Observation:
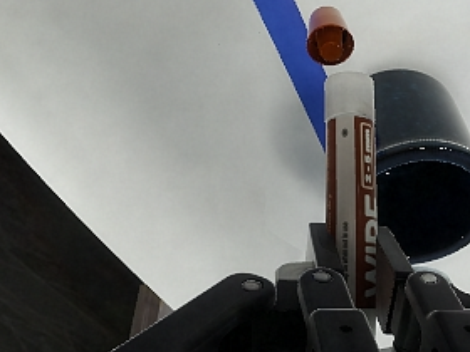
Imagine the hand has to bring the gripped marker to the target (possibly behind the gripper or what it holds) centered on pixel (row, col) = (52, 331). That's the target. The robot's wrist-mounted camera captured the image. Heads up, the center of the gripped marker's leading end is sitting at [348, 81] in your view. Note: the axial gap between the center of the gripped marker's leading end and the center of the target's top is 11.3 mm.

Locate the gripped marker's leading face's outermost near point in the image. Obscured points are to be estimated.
[345, 70]
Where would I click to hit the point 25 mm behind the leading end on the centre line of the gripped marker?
[350, 145]
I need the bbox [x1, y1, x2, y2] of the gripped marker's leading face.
[324, 70, 373, 91]
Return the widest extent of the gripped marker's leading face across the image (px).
48
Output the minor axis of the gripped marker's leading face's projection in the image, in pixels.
21
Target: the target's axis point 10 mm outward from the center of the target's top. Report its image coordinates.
[333, 65]
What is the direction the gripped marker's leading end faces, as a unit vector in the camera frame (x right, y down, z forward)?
[0.02, -0.98, 0.19]
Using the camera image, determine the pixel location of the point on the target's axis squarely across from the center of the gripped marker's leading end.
[333, 67]
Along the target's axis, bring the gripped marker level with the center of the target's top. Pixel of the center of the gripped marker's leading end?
[346, 66]
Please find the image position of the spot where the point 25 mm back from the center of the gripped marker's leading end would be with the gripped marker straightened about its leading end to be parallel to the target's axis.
[356, 121]
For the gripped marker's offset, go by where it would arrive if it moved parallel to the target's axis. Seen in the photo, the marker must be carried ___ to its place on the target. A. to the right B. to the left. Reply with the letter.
B
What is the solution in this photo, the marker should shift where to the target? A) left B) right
A
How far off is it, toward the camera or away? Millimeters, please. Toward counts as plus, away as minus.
-7.2 mm
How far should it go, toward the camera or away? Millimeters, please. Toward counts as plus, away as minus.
+7.2 mm
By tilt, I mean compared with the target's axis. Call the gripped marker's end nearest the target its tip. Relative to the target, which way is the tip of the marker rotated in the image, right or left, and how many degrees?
Right, 7.3 degrees
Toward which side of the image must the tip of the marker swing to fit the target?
Left
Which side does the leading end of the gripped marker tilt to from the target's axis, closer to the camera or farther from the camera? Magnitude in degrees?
31.6 degrees closer
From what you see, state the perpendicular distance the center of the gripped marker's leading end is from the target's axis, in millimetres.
8.6
